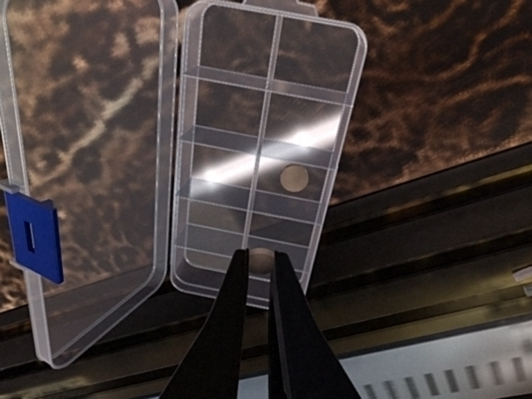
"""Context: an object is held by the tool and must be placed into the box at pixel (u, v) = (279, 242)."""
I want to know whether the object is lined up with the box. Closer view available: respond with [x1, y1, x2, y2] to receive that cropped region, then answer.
[200, 140, 410, 350]
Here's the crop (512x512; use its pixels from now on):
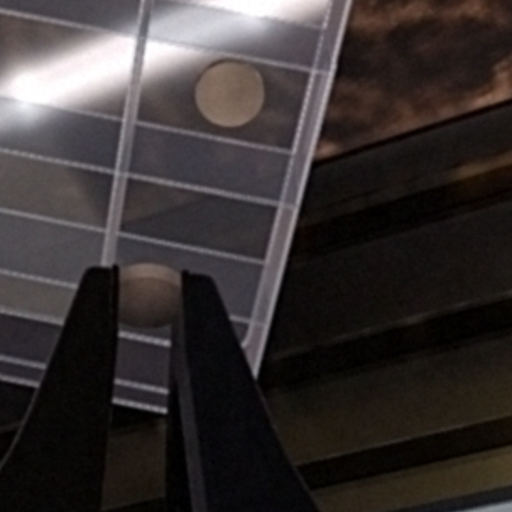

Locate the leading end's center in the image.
(146, 283)

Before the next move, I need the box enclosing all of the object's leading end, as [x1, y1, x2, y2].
[106, 256, 187, 308]

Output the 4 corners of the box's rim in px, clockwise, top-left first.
(118, 174), (294, 208), (265, 322), (101, 289)

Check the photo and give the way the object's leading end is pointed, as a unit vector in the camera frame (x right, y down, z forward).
[0.00, -0.69, 0.72]

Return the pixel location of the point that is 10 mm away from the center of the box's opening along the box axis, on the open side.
(188, 284)

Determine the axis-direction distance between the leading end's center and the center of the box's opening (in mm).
25.9 mm

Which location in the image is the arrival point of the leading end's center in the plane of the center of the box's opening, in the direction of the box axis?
(167, 195)

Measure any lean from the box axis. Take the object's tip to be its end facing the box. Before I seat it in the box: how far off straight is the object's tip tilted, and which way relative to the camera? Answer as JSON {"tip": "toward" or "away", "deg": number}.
{"tip": "toward", "deg": 15}

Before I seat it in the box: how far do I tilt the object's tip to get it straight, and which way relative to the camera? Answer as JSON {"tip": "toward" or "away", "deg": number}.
{"tip": "away", "deg": 15}

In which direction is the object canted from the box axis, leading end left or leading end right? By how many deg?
left, 10°

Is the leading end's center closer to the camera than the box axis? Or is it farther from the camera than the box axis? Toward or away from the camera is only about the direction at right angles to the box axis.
closer

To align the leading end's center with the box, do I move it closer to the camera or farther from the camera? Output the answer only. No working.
farther
